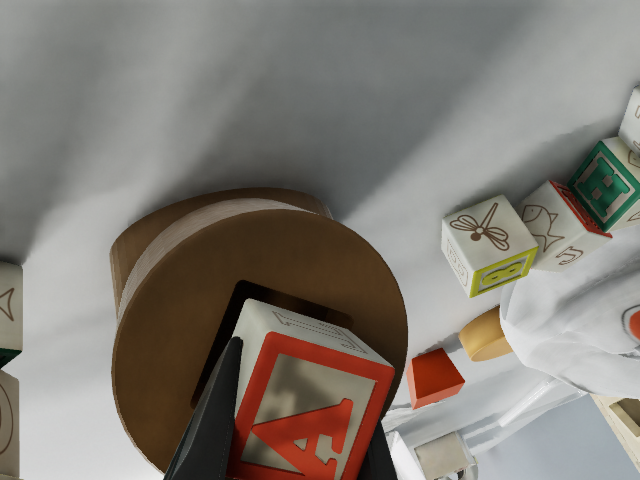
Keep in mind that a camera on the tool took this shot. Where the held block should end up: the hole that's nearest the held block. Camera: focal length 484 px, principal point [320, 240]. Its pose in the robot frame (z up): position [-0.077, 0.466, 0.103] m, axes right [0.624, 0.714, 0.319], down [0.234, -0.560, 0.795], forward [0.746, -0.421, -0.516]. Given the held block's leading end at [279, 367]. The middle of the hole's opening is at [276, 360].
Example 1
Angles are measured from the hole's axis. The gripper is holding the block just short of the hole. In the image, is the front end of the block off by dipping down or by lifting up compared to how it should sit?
down
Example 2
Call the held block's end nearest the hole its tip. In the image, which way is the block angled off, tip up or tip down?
Tip down
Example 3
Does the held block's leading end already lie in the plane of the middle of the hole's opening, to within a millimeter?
no
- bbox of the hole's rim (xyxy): [187, 278, 356, 433]
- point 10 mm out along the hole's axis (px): [286, 375]
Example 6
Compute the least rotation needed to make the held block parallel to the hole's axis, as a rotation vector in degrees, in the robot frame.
[2, 4, -2]
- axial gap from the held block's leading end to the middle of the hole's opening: 5 mm
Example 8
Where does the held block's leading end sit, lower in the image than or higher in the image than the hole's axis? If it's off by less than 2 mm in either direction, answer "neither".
neither
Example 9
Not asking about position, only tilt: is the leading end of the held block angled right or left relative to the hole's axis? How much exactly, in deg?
right, 3°
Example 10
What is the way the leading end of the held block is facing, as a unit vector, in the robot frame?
[0.50, -0.55, -0.66]
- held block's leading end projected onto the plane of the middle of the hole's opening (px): [275, 360]
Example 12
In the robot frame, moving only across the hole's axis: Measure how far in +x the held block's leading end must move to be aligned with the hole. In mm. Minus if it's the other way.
0
